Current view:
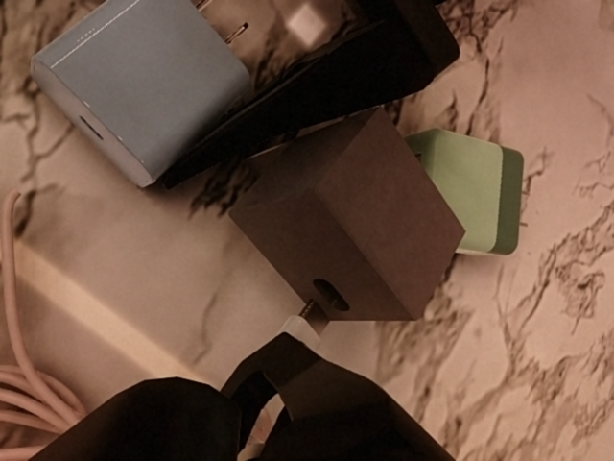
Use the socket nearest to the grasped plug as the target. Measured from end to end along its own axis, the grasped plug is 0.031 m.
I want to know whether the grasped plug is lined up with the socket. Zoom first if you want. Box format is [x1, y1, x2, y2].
[270, 270, 370, 370]
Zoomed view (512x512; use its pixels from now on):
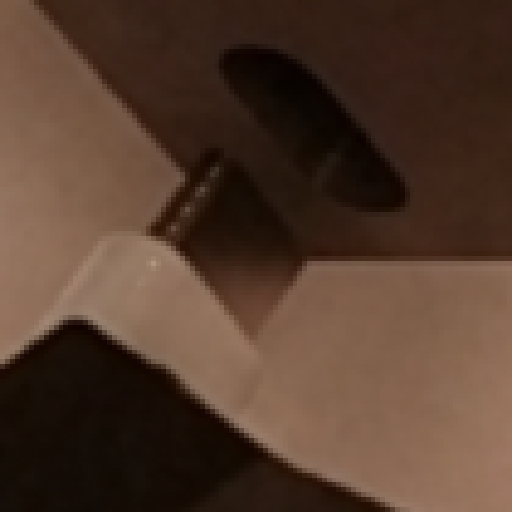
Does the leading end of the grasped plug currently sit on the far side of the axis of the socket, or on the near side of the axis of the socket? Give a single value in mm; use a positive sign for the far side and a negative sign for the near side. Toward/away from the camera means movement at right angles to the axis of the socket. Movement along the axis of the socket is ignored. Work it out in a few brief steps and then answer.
Leading end at (256, 206), socket at (313, 130)
Gap along the axis ≈ 1.4 mm
Pushed straight in, it lands at (270, 184)
Its miss has a component of 68.7 px to the far side
Scale that way ≈ 9.04 px/mm
Offset = 68.7 / 9.04 = 7.6 mm
=> 7.6
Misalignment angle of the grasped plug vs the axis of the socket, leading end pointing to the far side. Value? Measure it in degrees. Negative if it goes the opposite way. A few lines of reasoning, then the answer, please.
Leading end at (256, 206)
10 mm back along its center line: (157, 351)
If it were straight, that would be at (153, 360)
The difference has a component of 8.2 px to the near side
At about 7.77 px/mm, that's 8.2 / 7.77 = 1.1 mm
Its rear end leans asin(1.1 / 10) = 6° that way, so its leading end points to the far side
=> 6
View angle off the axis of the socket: 63 degrees
